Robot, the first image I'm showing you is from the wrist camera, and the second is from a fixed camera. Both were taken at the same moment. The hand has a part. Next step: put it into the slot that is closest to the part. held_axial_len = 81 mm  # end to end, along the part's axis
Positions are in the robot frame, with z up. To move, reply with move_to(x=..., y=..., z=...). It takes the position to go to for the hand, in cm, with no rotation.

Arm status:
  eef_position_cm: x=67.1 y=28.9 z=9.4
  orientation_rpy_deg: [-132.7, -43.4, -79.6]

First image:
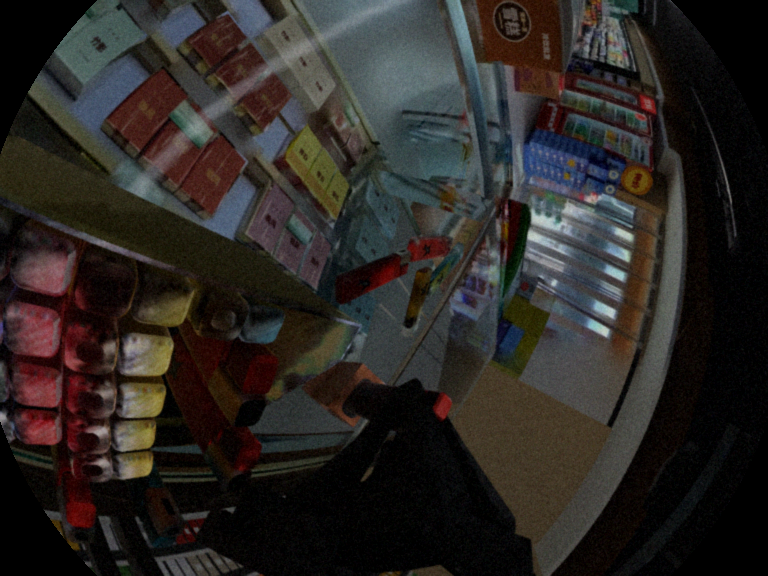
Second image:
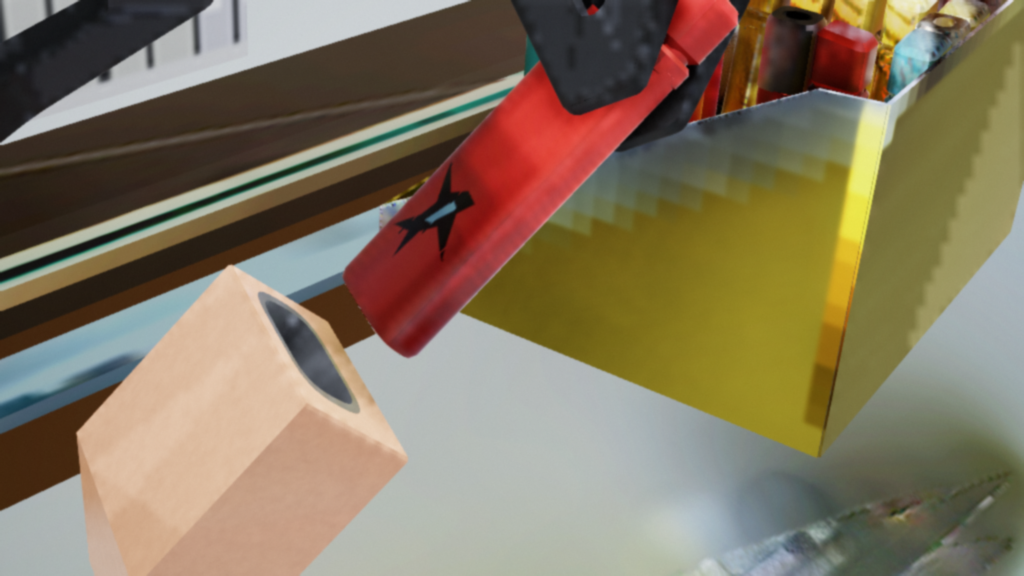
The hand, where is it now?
x=67.1 y=28.9 z=9.4
